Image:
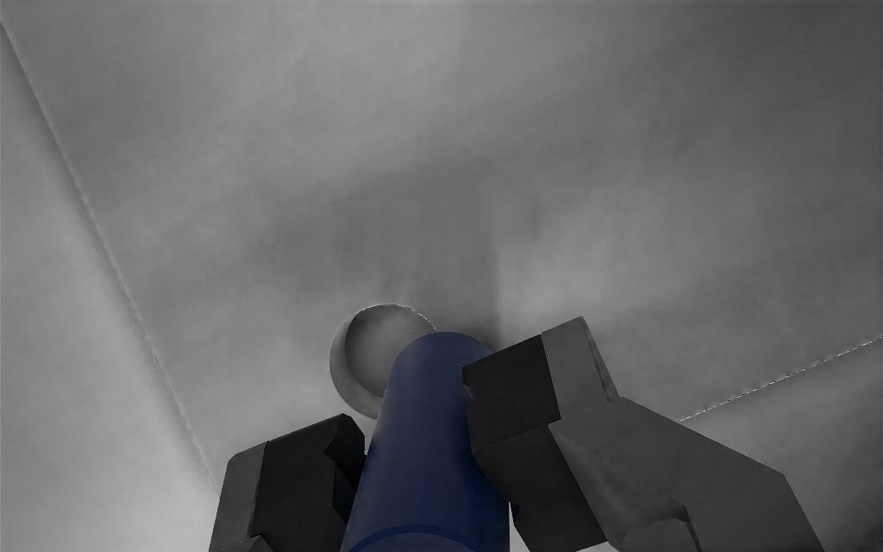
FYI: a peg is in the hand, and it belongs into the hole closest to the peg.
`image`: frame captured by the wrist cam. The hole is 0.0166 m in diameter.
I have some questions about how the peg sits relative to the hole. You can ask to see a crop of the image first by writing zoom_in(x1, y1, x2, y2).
zoom_in(250, 162, 640, 552)
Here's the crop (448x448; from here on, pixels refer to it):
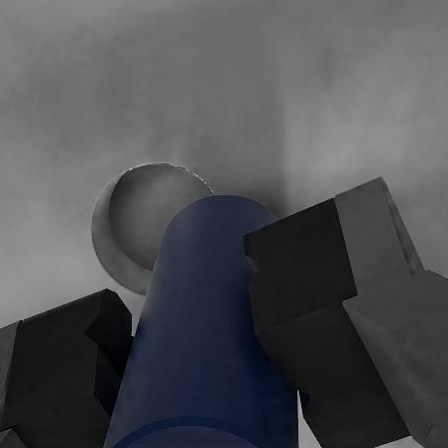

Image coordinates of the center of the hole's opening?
[158, 230]

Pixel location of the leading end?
[226, 256]

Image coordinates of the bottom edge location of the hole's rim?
[158, 296]

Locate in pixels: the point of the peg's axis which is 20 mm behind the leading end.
[216, 335]

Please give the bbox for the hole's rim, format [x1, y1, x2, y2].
[92, 164, 224, 295]

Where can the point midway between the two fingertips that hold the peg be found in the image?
[206, 296]

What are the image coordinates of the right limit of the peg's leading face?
[294, 257]

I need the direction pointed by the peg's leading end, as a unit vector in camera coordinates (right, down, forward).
[0.06, -0.29, 0.95]

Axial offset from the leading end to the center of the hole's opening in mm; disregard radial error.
Hard to tell when looking along the axis: probably 0 to 9 mm. A side view would settle it.

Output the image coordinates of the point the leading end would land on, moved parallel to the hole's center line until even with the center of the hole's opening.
[228, 248]

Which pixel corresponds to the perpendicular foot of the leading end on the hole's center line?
[153, 237]

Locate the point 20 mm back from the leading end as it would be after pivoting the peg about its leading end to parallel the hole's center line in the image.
[218, 293]

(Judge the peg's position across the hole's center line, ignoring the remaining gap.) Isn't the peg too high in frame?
No

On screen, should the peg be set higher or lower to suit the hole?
higher

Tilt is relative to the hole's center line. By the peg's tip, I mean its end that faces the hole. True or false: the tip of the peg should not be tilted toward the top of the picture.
True

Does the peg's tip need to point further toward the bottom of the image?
Yes
